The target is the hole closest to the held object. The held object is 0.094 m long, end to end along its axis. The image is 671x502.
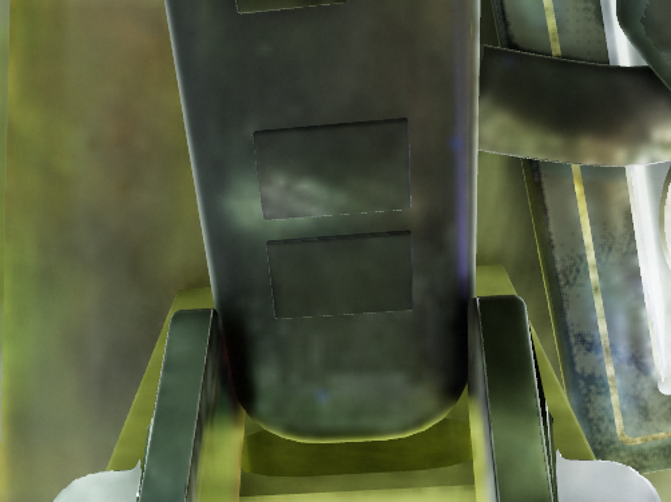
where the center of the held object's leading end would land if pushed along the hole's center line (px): (354, 447)
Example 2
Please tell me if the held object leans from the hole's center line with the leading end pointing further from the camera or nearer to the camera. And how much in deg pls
11 deg further
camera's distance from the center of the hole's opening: 15.3 cm
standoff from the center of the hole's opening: 4 mm
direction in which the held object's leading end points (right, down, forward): [0.12, 0.82, 0.56]
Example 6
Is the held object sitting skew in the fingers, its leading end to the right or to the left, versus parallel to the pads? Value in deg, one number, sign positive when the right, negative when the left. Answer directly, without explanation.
-1
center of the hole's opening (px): (356, 447)
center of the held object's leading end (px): (353, 427)
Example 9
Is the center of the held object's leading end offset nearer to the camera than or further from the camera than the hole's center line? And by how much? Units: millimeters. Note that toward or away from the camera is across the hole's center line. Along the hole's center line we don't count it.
0 mm
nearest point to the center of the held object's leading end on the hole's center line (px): (355, 427)
